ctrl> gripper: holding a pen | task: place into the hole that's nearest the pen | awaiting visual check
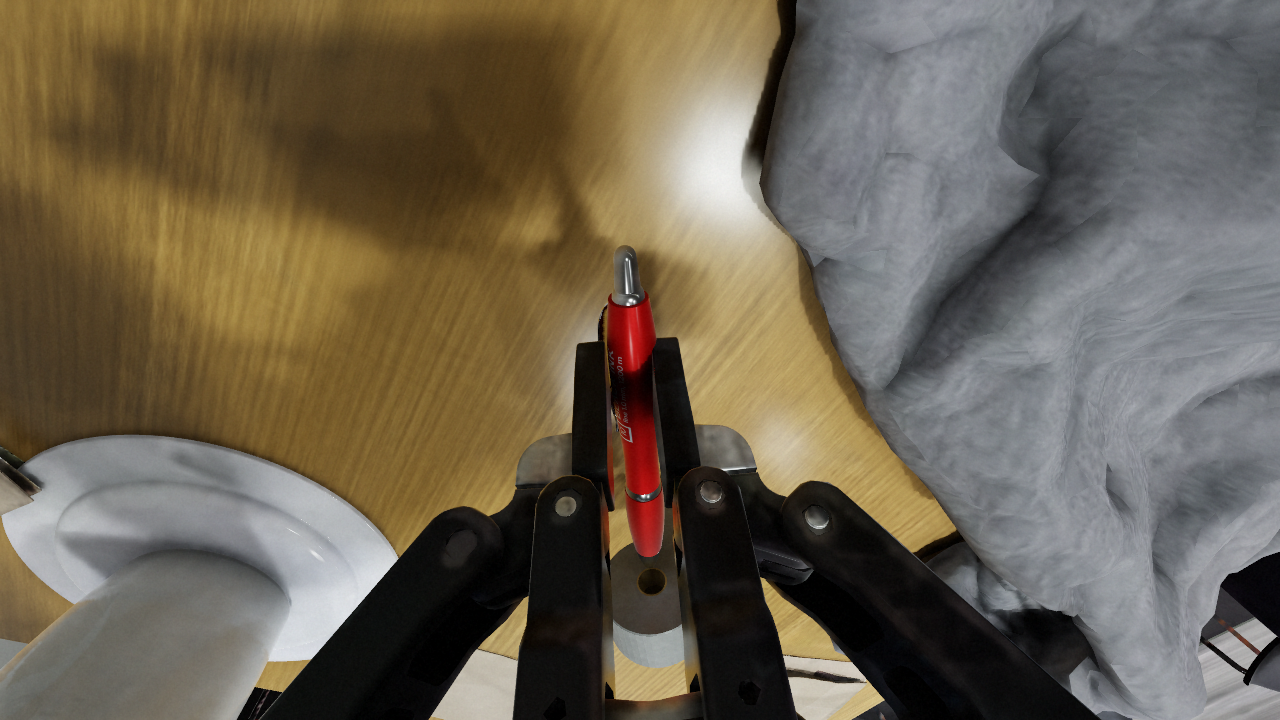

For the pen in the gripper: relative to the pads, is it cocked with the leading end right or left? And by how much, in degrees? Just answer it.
1 degree right
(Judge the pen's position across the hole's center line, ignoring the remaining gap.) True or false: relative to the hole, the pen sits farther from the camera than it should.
True
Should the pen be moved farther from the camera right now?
No
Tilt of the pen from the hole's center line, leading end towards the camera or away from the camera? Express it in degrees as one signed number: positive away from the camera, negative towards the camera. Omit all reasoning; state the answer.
8
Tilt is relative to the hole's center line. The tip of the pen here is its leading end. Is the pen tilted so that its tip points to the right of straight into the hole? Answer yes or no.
no
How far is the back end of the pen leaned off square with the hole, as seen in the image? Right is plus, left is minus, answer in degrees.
3°
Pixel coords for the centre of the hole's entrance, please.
(651, 581)
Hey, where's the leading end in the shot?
(649, 563)
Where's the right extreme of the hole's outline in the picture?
(665, 578)
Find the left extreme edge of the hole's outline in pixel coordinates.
(638, 584)
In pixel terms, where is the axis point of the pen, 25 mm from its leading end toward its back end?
(646, 529)
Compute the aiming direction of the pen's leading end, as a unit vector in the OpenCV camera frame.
[0.05, 0.78, 0.62]
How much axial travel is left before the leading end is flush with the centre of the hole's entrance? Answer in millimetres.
5 mm
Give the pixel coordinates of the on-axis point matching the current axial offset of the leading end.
(650, 574)
